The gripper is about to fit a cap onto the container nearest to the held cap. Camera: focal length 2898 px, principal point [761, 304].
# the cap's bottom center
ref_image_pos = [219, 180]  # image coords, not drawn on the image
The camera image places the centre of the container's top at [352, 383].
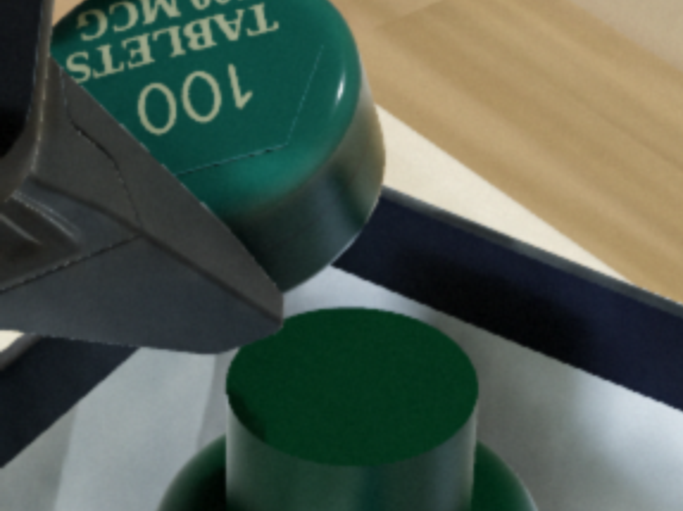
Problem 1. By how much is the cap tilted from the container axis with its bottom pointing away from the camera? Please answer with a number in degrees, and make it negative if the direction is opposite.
+16
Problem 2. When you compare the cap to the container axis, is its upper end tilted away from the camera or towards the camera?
towards
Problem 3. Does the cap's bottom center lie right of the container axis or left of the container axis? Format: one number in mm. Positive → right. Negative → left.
-16.1
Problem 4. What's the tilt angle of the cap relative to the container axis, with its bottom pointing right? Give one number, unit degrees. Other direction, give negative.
+13
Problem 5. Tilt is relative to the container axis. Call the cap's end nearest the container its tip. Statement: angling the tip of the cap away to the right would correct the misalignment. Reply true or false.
false
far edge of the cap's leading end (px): [212, 53]
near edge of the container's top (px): [354, 467]
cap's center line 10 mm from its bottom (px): [198, 127]
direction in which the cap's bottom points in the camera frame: [0.09, 0.57, 0.82]
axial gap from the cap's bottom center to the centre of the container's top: 30.5 mm
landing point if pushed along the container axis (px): [220, 382]
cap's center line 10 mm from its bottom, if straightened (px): [219, 109]
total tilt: 21°
